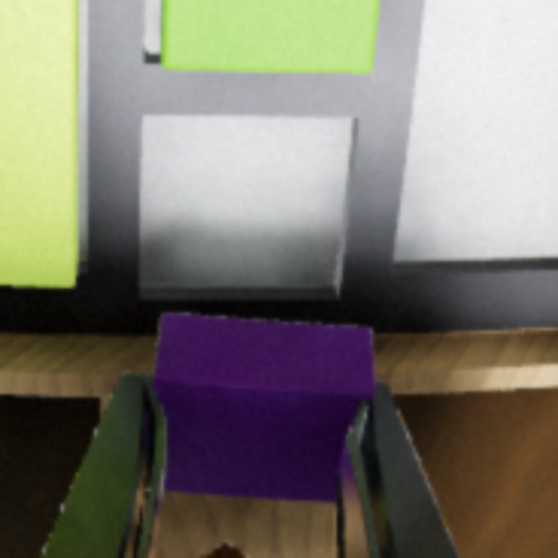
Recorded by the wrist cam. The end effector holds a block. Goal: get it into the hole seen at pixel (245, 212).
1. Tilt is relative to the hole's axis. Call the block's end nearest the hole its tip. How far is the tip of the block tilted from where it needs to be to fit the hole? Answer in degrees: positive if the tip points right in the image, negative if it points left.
+9°
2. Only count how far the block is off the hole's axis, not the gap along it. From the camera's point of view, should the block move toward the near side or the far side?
Toward the near side.
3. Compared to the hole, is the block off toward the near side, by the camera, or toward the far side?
Toward the far side, 18 mm.
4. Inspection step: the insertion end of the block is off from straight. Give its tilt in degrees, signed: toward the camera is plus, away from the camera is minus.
15°
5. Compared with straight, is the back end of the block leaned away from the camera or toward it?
Away from the camera
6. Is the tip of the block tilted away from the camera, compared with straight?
No
